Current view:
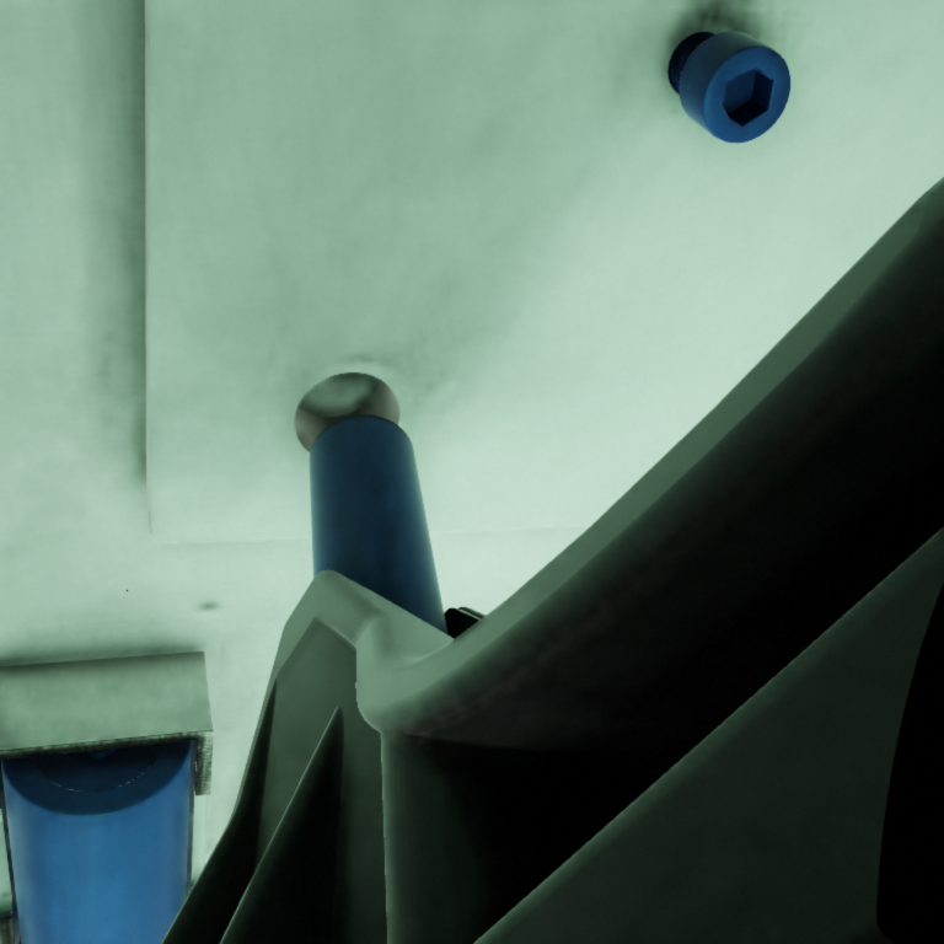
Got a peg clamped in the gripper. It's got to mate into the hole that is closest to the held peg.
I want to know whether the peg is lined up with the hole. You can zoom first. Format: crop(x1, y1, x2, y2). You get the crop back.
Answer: crop(140, 310, 510, 680)
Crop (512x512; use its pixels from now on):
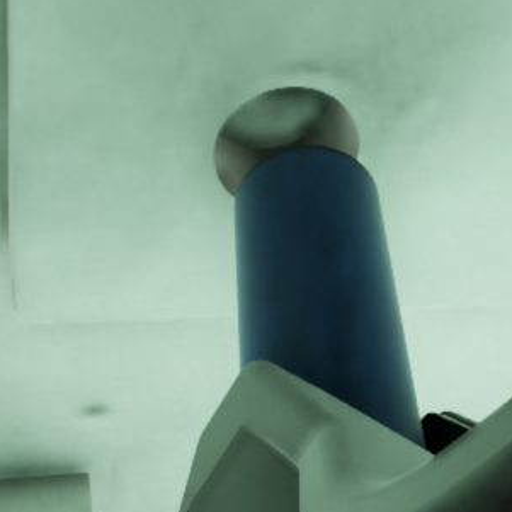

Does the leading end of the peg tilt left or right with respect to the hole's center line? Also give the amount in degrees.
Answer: Right, 6.8°

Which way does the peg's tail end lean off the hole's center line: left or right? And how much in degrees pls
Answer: Left, 6.8°

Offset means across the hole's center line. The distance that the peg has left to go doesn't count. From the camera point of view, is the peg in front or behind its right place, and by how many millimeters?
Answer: Behind, 0.8 mm

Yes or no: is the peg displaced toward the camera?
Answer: No

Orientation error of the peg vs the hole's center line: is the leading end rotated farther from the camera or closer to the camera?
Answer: Farther

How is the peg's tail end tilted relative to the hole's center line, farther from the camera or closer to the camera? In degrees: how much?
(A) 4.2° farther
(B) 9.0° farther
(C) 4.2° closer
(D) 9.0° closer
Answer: C
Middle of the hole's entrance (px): [287, 151]
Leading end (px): [307, 204]
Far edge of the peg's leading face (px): [325, 261]
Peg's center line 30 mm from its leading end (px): [326, 380]
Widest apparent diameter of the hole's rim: 146 px
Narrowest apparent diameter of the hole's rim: 119 px
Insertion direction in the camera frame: [-0.27, -0.58, 0.77]
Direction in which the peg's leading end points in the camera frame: [-0.14, -0.56, 0.82]
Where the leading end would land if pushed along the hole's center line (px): [290, 156]
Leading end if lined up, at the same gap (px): [304, 200]
